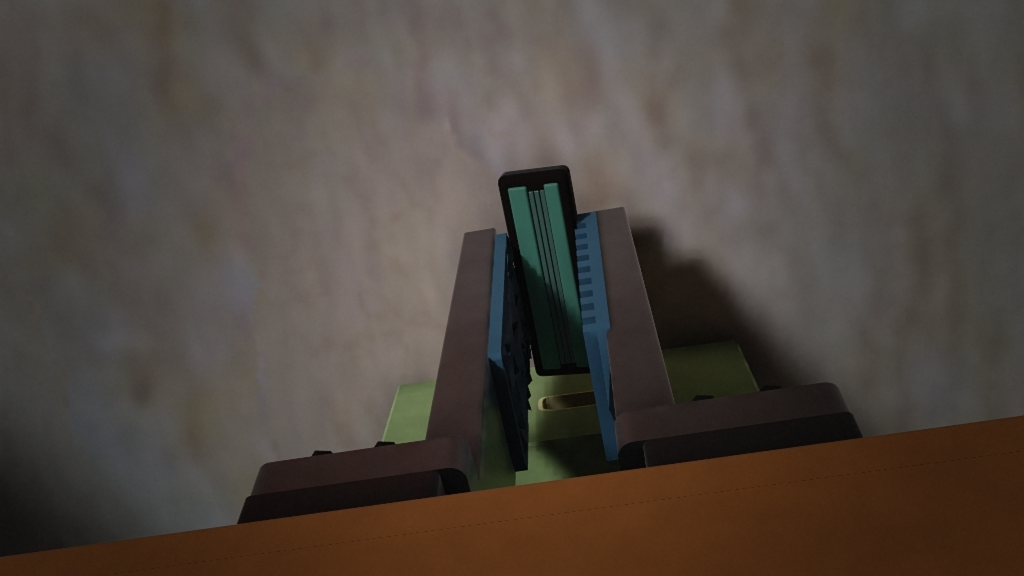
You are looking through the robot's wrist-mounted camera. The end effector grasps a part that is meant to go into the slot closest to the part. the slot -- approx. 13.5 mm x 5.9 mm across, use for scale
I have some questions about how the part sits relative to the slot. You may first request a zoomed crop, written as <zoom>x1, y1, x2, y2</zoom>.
<zoom>420, 130, 790, 500</zoom>
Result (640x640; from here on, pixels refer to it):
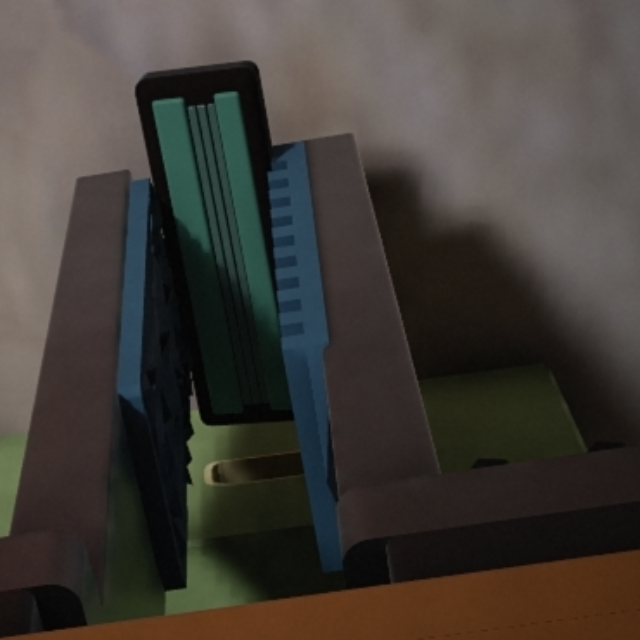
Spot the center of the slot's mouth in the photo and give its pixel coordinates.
(271, 466)
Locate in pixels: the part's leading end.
(259, 416)
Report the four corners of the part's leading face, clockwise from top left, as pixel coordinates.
(207, 410), (319, 402), (313, 423), (199, 431)
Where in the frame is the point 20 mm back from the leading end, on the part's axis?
(228, 250)
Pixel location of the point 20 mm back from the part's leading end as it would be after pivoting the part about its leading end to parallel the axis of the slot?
(233, 244)
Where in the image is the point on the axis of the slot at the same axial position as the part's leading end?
(263, 409)
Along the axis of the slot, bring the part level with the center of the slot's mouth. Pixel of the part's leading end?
(268, 474)
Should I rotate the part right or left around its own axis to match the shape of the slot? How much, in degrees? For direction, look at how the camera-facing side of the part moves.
11° right
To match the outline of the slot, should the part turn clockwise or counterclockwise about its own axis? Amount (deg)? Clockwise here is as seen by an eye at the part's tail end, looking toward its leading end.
11° counterclockwise
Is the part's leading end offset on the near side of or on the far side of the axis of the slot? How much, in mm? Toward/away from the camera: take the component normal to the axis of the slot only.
1.8 mm to the near side
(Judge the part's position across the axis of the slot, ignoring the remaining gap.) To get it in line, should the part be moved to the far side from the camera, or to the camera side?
To the far side from the camera, 1.8 mm.
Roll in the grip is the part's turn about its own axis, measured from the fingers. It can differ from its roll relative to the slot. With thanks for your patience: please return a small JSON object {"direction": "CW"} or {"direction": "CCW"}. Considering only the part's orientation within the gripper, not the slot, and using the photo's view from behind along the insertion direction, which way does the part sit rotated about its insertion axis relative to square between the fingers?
{"direction": "CW"}
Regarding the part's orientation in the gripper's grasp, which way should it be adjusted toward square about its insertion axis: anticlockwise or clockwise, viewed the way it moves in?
Anticlockwise
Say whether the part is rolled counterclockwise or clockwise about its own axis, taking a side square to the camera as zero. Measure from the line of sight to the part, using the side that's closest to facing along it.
clockwise
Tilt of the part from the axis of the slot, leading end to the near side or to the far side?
far side
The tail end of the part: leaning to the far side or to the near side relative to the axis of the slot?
near side
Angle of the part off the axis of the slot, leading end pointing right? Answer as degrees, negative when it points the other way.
+2
